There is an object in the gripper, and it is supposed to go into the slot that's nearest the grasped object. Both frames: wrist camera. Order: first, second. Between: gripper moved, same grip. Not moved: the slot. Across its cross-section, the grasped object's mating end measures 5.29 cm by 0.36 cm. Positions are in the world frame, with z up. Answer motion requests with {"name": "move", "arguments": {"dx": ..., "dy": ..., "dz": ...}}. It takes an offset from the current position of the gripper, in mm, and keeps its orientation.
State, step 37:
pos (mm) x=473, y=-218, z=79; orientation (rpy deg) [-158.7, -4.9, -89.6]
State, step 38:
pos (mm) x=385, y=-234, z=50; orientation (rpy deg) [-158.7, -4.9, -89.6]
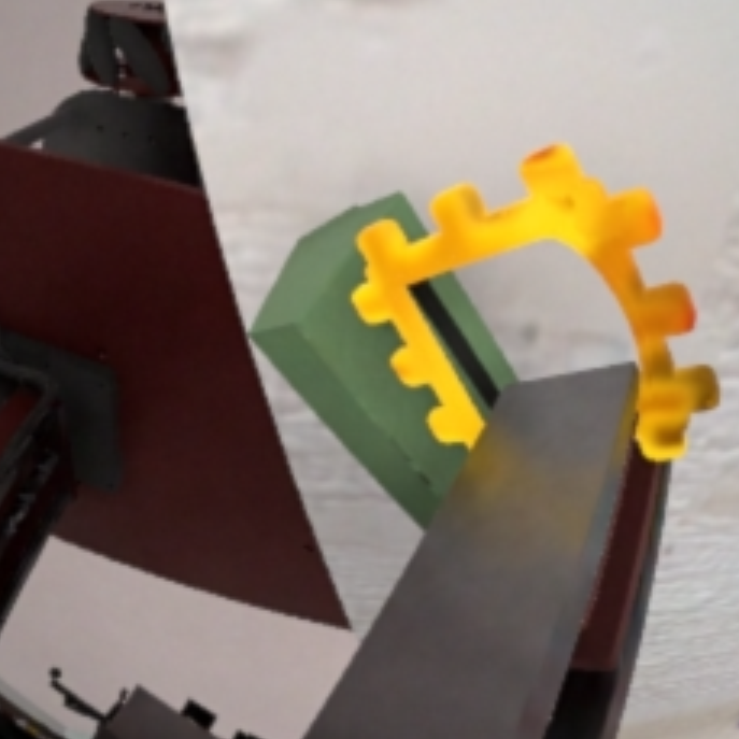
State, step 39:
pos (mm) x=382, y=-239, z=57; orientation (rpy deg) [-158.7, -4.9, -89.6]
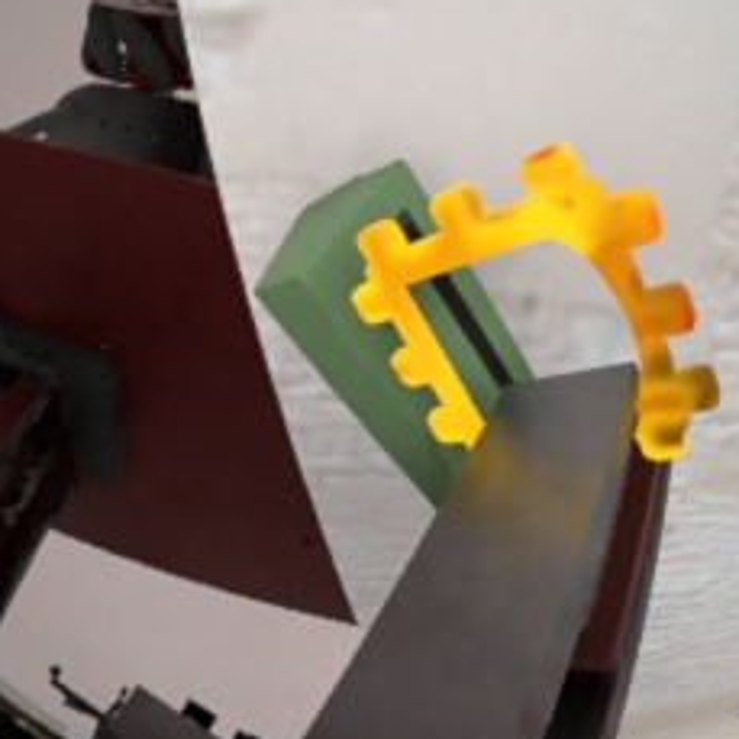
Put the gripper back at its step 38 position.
{"name": "move", "arguments": {"dx": 3, "dy": 5, "dz": -7}}
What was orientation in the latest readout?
[-158.7, -4.9, -89.6]
